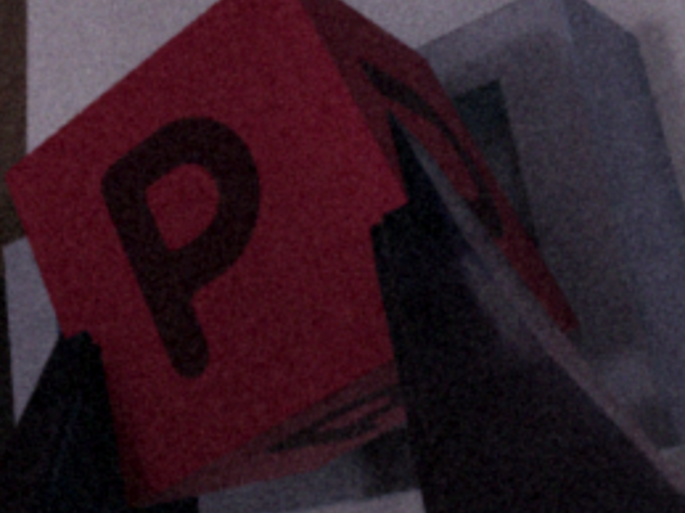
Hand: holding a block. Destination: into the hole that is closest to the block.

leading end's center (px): (370, 264)
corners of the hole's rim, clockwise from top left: (264, 179), (498, 77), (573, 391), (305, 447)
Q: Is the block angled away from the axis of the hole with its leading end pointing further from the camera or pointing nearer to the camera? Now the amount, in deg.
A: further, 10.6°
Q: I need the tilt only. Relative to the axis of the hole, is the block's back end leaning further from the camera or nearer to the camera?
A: nearer
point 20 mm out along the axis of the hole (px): (326, 258)
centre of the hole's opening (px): (397, 270)
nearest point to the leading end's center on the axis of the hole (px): (366, 265)
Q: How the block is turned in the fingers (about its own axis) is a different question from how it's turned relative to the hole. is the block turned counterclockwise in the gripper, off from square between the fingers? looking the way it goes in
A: yes
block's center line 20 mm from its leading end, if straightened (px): (292, 250)
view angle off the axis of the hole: 33.7°
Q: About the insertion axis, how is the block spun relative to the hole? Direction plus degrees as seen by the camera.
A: CCW 15.4°
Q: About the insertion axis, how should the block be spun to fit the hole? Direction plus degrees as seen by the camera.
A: CW 15.4°
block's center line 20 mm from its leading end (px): (313, 254)
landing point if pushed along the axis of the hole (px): (401, 270)
